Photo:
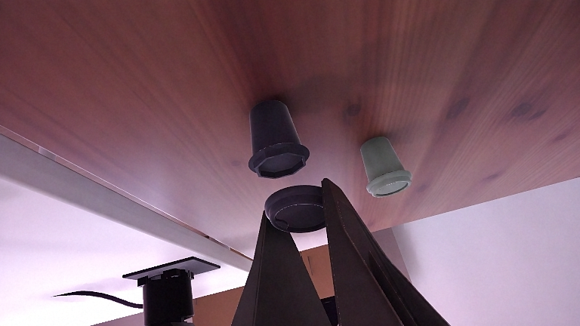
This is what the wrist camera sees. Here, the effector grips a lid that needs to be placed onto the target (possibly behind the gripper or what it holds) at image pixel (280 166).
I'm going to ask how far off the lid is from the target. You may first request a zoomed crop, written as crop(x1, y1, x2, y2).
crop(210, 100, 400, 290)
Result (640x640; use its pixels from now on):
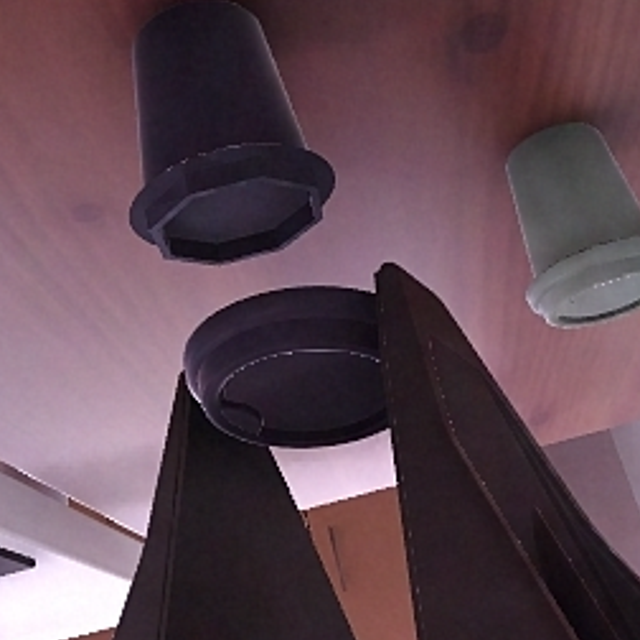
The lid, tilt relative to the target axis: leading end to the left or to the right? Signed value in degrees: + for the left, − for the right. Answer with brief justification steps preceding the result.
Leading end at [307, 355]
10 mm back along its center line: [312, 418]
If it were straight, that would be at [323, 422]
The difference has a component of 10.9 px to the left
At about 7.14 px/mm, that's 10.9 / 7.14 = 1.5 mm
Its tail end leans asin(1.5 / 10) = 9° that way, so its leading end points to the right
Final answer: -9
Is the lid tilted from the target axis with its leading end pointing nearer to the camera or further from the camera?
further
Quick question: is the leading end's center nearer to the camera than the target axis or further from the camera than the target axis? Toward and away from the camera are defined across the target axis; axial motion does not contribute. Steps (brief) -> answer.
Leading end at [307, 355], target at [237, 225]
Gap along the axis ≈ 29.5 mm
Pushed straight on, it lands at [264, 181]
Its miss has a component of 35.9 px nearer to the camera
Scale that way ≈ 2.86 px/mm
Offset = 35.9 / 2.86 = 12.6 mm
Final answer: nearer
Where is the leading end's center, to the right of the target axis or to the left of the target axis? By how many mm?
right, 5.9 mm
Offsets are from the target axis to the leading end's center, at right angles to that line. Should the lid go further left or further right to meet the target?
left
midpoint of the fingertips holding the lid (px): [310, 334]
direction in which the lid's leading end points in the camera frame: [-0.04, -0.78, 0.62]
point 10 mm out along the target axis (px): [250, 278]
